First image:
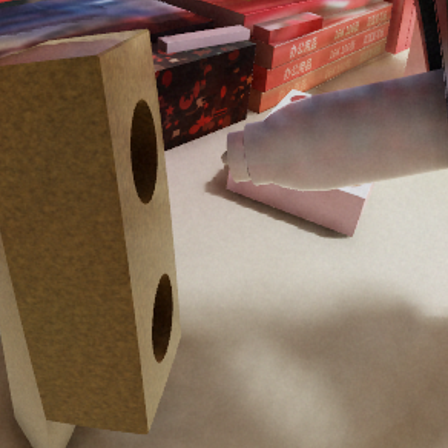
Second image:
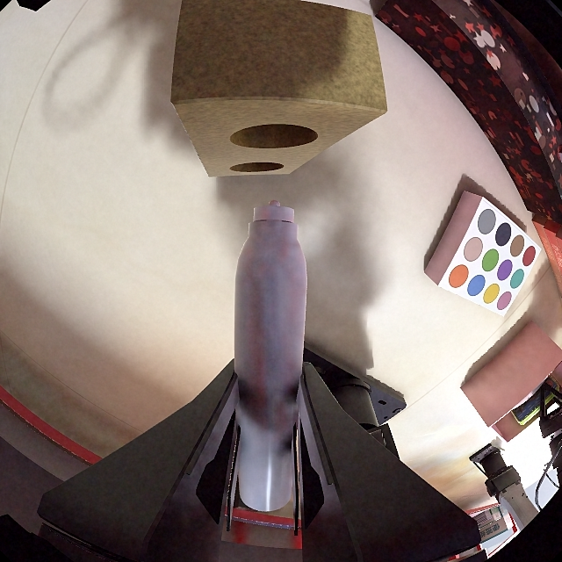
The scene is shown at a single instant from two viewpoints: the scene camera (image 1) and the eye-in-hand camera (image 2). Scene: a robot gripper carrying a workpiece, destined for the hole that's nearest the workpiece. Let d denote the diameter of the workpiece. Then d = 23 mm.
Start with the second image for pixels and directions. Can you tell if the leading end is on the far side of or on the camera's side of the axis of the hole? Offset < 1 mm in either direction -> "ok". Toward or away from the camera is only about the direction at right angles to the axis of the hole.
far side
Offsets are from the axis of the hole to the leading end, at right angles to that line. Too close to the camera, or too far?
Too far.
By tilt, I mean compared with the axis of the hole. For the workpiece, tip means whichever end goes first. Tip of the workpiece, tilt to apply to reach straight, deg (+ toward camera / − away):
9°
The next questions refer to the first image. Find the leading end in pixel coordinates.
[221, 159]
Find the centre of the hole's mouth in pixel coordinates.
[145, 151]
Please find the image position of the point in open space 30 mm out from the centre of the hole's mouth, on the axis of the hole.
[260, 145]
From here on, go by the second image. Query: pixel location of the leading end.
[274, 199]
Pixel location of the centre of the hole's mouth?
[273, 138]
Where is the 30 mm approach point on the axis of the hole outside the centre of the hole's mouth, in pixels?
[277, 231]
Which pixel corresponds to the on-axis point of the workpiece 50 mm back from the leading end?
[268, 352]
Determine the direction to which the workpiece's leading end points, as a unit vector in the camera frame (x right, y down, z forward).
[0.04, -1.00, -0.09]
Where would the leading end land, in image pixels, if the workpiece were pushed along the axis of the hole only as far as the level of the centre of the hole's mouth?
[272, 140]
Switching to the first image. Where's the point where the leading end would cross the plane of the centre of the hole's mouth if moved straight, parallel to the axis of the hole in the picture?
[146, 162]
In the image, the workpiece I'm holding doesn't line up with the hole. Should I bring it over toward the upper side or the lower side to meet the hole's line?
upper
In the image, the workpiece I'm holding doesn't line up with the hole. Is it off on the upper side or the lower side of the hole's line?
lower
